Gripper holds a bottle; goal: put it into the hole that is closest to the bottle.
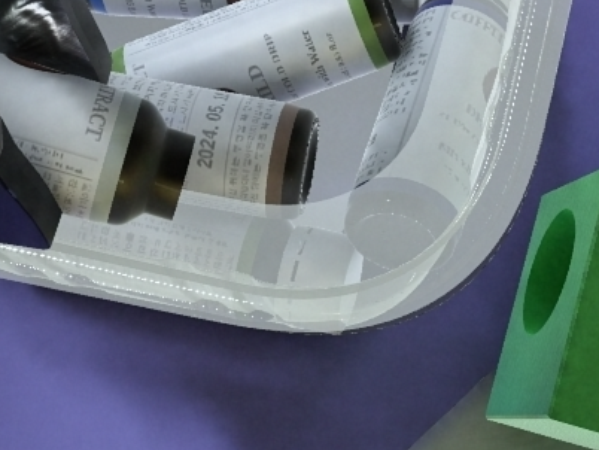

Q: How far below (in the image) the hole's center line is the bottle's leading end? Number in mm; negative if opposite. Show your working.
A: Leading end at [183, 178], hole at [548, 271]
Gap along the axis ≈ 70.0 mm
Pushed straight in, it lands at [543, 288]
Its miss has a component of 17.1 px down in the image
Scale that way ≈ 5.29 px/mm
Offset = 17.1 / 5.29 = 3.2 mm
=> 3.2
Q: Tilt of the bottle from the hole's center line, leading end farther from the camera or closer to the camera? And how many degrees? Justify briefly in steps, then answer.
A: If it were straight, the bottle would be seen about 88° from end-on
It's seen about 89° from end-on
Its rear end leans 89 - 88 = 1° farther from the camera, so its leading end points closer to the camera
=> closer, 1°
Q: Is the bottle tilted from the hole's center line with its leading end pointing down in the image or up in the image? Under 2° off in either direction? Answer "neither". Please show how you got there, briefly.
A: Leading end at [183, 178]
20 mm back along its center line: [73, 146]
If it were straight, that would be at [73, 144]
The difference has a component of 1.6 px down in the image
At about 5.67 px/mm, that's 1.6 / 5.67 = 0.3 mm
Its rear end leans asin(0.3 / 20) = 1° that way, so its leading end points up in the image
=> neither
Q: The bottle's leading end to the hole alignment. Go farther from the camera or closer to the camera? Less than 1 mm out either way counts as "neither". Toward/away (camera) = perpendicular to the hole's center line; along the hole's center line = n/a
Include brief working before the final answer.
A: Leading end at [183, 178], hole at [548, 271]
Gap along the axis ≈ 70.0 mm
Pushed straight in, it lands at [543, 288]
Its miss has a component of 0.2 px farther from the camera
Scale that way ≈ 1.46 px/mm
Offset = 0.2 / 1.46 = 0.1 mm
=> neither
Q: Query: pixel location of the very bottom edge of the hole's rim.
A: [529, 334]
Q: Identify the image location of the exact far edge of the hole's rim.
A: [531, 266]
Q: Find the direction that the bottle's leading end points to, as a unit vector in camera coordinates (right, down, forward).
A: [0.94, 0.27, 0.21]
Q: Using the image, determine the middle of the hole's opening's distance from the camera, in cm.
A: 29.4 cm
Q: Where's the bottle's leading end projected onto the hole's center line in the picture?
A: [188, 160]
